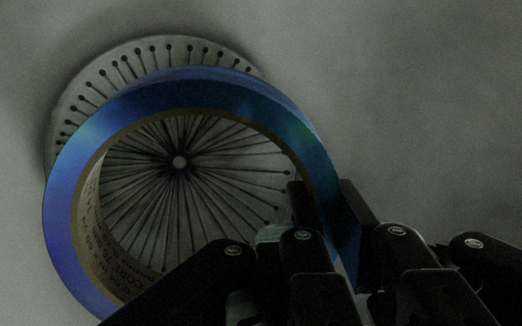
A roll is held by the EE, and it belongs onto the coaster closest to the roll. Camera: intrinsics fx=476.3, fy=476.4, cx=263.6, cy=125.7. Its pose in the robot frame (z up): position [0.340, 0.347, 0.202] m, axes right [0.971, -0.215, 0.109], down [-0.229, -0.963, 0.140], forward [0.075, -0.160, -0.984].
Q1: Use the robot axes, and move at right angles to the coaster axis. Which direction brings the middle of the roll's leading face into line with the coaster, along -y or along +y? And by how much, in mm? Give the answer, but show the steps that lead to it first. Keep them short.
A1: Move right ≈ -11.6 mm, along [0.98, -0.22, 0.00]
Move down in the image ≈ -7.8 mm, along [-0.22, -0.98, 0.00]
y: -11.6 × -0.22 + -7.8 × -0.98 = 10.2 mm
Answer: +y, 10.2 mm
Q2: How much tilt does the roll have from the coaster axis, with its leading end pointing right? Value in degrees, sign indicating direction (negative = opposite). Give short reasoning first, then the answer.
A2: Leading end at (201, 193)
20 mm back along its center line: (197, 219)
If it were straight, that would be at (200, 210)
The difference has a component of 2.7 px left
At about 3.06 px/mm, that's 2.7 / 3.06 = 0.9 mm
Its back end leans asin(0.9 / 20) = 3° that way, so its leading end points right
Answer: +3
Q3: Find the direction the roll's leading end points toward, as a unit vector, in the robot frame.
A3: [0.08, 0.15, -0.99]
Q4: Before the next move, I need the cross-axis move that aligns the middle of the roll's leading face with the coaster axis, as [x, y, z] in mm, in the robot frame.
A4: [-9.7, 10.1, 0.0]
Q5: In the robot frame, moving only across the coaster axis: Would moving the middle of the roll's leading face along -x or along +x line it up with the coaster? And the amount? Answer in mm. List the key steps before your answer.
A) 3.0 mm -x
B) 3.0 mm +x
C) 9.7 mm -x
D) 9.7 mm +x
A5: Move right ≈ -11.6 mm, along [0.98, -0.22, 0.00]
Move down in the image ≈ -7.8 mm, along [-0.22, -0.98, 0.00]
x: -11.6 × 0.98 + -7.8 × -0.22 = -9.7 mm
Answer: C
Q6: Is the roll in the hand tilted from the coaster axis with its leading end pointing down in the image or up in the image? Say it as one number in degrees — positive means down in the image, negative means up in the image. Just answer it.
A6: -9
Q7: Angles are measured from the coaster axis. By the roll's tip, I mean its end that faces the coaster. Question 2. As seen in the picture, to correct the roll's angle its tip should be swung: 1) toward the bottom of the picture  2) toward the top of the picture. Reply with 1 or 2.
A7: 1
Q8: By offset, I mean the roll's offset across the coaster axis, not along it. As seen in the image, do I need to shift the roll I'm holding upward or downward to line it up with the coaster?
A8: upward
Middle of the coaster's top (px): (173, 161)
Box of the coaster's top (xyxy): [43, 34, 294, 280]
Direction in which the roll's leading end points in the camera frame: [-0.06, -0.30, 0.95]
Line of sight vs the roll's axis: 26°
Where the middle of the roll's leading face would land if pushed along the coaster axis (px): (202, 179)
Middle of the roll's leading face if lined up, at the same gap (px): (168, 173)
